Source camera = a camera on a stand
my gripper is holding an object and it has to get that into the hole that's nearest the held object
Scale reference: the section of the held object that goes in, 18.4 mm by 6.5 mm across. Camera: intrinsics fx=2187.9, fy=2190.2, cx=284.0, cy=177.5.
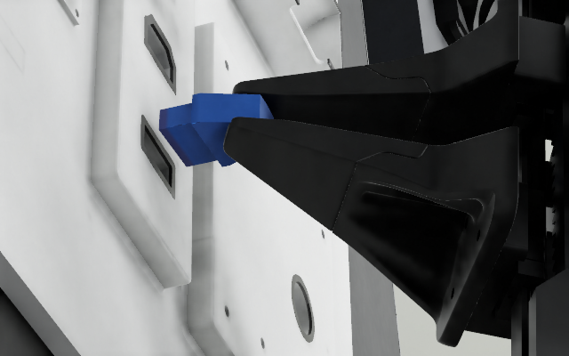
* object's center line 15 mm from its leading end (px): (225, 127)
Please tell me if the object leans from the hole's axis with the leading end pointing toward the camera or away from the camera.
away
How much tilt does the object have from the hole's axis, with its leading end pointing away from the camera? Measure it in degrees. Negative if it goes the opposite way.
3
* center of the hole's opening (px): (158, 156)
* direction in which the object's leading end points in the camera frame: [-0.93, 0.19, 0.30]
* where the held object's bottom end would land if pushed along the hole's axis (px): (155, 143)
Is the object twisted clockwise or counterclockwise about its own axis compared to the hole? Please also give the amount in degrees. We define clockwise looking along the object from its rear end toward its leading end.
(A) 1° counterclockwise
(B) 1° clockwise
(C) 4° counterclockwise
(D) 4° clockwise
C
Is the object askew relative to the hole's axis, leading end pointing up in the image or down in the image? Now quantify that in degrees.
up, 1°
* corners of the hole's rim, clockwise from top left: (144, 123), (172, 167), (171, 189), (143, 145)
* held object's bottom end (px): (173, 138)
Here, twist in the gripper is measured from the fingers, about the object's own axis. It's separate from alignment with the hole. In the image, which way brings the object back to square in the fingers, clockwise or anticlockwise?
clockwise
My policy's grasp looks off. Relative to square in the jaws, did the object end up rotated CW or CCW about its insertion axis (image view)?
CCW
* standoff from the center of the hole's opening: 5.0 mm
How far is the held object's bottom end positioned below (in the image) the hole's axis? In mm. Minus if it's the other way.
-3.6
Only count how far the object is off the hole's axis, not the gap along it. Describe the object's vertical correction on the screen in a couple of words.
Move it down
